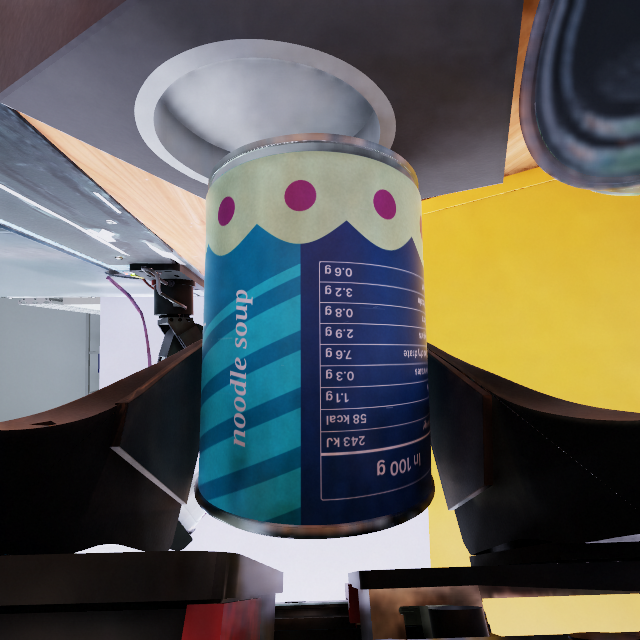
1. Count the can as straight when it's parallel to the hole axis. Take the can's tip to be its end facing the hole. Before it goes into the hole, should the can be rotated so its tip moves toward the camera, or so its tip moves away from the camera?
It should be rotated so its tip moves toward the camera.

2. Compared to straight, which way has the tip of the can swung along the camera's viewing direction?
Away from the camera

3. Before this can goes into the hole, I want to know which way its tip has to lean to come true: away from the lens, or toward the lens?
Toward the lens

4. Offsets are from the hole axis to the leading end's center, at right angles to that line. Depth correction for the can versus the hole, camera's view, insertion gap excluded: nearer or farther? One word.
nearer

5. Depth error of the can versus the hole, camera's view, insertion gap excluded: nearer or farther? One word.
farther

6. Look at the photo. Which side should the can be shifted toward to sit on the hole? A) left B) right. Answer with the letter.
A
